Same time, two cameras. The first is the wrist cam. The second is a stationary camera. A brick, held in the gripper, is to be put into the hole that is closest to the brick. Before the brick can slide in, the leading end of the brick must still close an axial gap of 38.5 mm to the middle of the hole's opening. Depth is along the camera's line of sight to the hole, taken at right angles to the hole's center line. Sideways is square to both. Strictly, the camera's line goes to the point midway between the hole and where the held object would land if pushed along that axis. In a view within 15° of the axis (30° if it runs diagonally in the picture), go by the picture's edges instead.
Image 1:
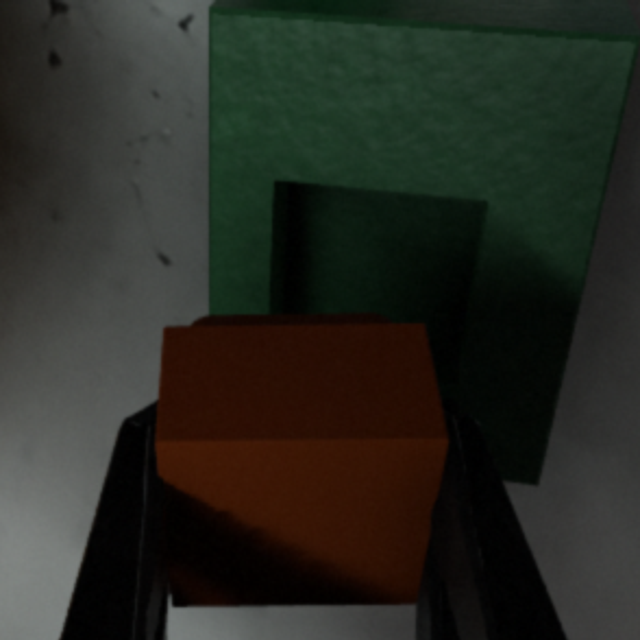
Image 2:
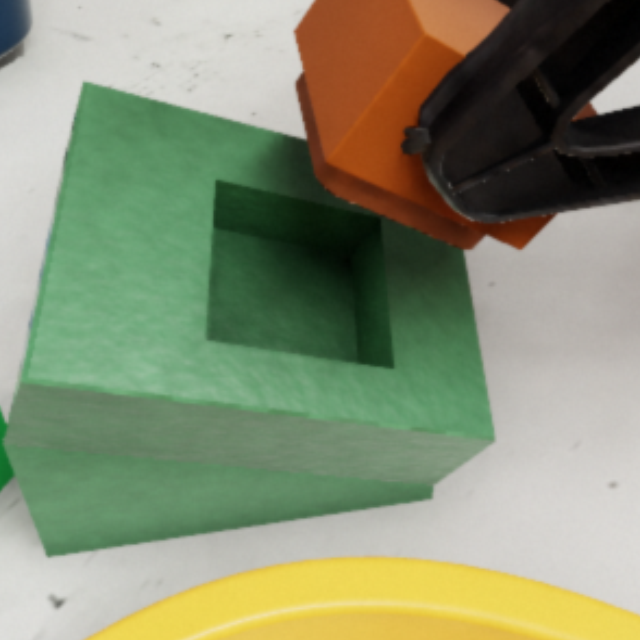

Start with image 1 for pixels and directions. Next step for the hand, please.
Tilt the brick's back end 15 degrees left and 9 degrees to the near side, pivoting on its leading end. Move the brick 7.3 mm right and 1.8 mm to the far side. Then guide it straight in.
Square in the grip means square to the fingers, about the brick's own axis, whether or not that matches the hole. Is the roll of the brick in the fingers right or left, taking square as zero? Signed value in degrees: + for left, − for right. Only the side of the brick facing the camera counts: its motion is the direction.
0
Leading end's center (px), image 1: (288, 387)
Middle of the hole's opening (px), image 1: (369, 286)
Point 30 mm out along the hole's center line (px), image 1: (345, 380)
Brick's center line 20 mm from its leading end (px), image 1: (295, 503)
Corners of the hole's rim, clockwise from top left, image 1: (273, 179), (488, 201), (458, 385), (266, 360)
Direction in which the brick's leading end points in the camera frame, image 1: [0.00, -0.71, 0.71]
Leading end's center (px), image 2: (382, 164)
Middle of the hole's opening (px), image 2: (302, 272)
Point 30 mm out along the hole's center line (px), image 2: (373, 169)
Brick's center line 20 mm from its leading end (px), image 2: (471, 54)
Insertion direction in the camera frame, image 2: [-0.43, 0.56, 0.71]
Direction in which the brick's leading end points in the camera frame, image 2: [-0.57, 0.68, 0.46]
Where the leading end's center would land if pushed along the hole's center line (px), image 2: (286, 301)
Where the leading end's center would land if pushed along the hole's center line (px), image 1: (330, 265)
